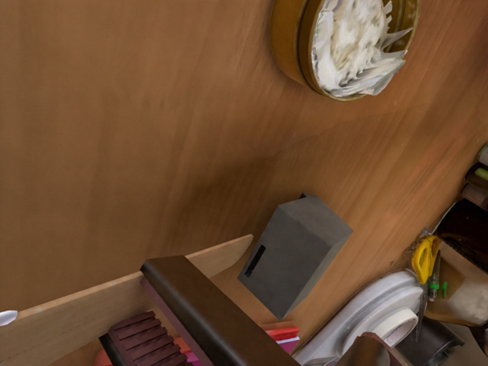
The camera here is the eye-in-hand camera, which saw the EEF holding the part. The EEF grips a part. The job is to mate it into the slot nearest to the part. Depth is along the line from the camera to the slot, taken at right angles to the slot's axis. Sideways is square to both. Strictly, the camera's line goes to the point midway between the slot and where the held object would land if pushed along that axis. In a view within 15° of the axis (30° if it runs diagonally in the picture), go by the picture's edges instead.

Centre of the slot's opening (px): (254, 261)
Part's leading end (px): (246, 247)
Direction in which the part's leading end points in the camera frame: [0.34, 0.05, 0.94]
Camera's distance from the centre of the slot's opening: 21.7 cm
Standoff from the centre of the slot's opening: 1.9 mm
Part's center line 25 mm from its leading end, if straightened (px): (223, 257)
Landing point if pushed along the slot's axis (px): (248, 247)

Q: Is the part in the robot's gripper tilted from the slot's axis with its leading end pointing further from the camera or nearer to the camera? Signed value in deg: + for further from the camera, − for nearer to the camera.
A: 17

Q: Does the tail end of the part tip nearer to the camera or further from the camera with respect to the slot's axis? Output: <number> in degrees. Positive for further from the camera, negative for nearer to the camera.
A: -17
